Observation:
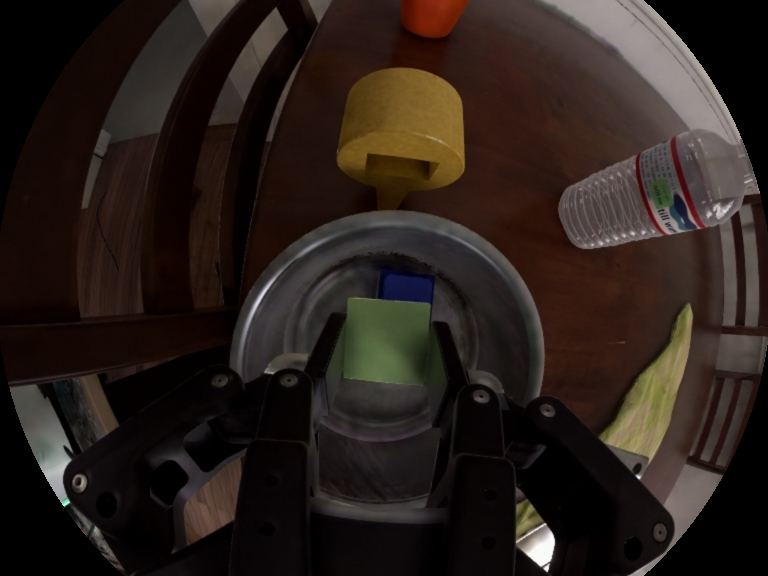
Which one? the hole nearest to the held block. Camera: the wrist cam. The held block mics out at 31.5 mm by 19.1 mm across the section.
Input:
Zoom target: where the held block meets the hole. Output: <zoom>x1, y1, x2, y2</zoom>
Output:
<zoom>230, 80, 580, 430</zoom>
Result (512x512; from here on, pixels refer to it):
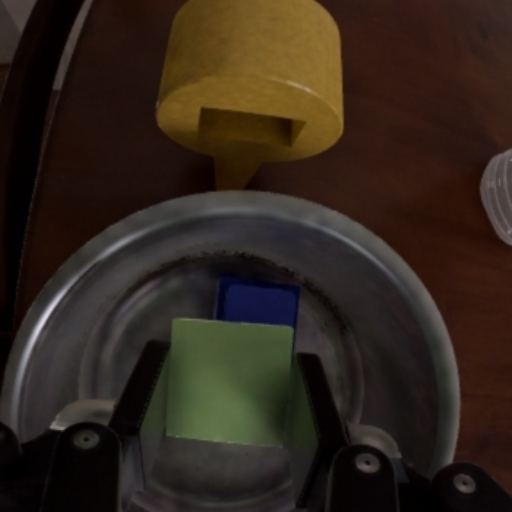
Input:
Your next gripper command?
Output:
Turn the held block 11 degrees clockwise, as seen from its tail end. Shift the held block 1 mm left and 5 mm away from the camera. Then guide it straight in.
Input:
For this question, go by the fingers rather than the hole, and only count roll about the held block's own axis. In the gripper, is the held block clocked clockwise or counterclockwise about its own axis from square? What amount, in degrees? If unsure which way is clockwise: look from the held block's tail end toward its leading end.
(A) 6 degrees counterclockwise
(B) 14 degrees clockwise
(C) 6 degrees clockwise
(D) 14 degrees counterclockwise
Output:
A
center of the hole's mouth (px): (248,127)
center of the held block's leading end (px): (235,322)
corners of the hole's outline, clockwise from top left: (198,106), (307,121), (291,147), (196,135)
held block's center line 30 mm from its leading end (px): (227,426)
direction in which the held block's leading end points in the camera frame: [0.07, -1.00, 0.03]
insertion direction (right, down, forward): [0.09, -1.00, 0.02]
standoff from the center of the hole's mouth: 61 mm
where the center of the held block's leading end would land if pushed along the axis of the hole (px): (251,120)
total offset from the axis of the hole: 5 mm
